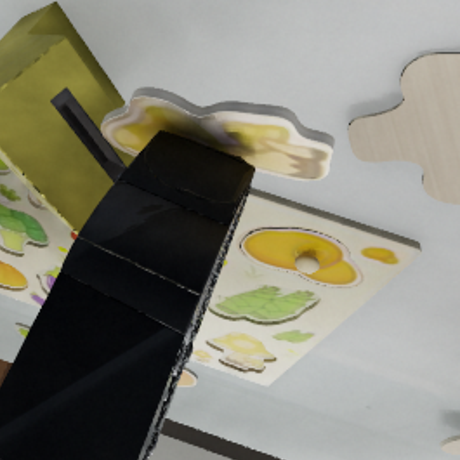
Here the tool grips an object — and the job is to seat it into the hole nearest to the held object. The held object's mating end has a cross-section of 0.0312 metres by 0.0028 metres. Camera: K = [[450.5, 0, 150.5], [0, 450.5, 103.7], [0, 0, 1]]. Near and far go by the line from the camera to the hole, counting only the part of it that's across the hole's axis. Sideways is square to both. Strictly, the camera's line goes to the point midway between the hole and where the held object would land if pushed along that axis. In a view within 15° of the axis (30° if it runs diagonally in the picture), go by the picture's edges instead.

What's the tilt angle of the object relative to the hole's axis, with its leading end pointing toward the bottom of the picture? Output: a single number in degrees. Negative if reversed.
+16

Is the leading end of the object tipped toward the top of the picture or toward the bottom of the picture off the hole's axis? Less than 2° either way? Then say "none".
down

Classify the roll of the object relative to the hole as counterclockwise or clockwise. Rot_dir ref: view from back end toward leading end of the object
counterclockwise

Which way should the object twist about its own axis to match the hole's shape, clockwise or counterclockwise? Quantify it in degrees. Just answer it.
clockwise, 17°

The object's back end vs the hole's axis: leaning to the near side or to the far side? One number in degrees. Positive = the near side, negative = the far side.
-10
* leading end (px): [113, 141]
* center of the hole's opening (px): [93, 139]
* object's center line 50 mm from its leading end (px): [258, 140]
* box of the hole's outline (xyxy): [57, 95, 125, 179]
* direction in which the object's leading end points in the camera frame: [-0.76, 0.05, 0.65]
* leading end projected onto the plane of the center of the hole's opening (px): [93, 132]
